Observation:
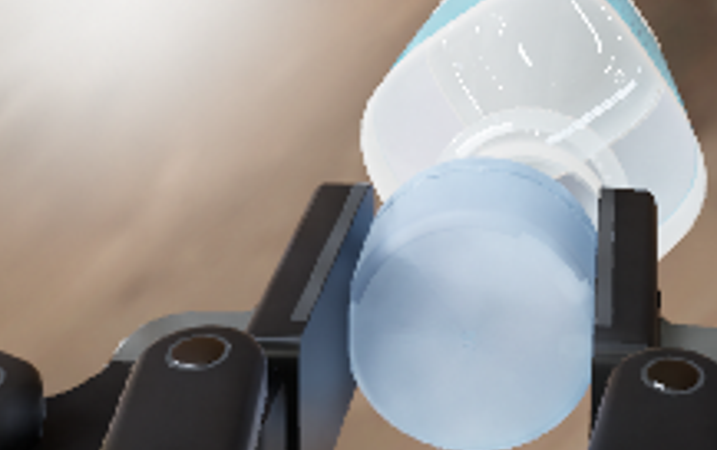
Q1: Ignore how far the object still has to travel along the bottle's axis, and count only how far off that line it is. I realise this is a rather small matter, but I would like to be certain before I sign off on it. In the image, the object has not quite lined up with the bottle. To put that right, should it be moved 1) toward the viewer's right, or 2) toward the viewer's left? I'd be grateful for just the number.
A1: 1

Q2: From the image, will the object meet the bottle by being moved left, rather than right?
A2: No

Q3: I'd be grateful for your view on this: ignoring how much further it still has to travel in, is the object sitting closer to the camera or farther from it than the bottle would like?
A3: closer

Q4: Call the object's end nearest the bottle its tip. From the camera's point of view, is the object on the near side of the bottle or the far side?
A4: The near side.

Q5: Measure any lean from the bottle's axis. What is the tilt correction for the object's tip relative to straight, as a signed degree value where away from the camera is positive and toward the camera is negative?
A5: +9°
